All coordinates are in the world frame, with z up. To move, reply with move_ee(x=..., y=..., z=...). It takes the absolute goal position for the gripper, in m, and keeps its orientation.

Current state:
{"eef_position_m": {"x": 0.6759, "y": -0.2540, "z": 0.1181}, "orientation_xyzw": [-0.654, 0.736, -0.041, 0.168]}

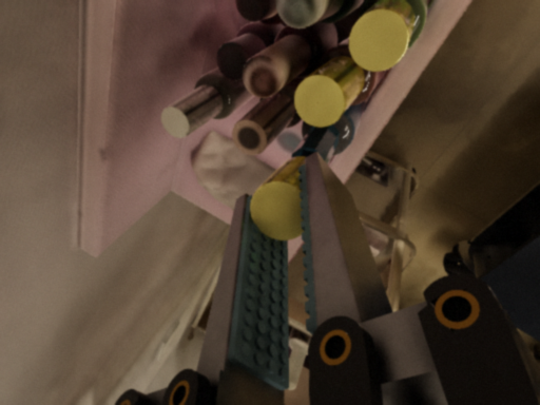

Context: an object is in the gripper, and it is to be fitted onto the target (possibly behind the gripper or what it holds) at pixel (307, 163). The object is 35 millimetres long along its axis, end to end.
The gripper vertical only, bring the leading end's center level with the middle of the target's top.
move_ee(x=0.6759, y=-0.2540, z=0.1009)

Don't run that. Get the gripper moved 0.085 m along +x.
move_ee(x=0.7609, y=-0.2540, z=0.1181)
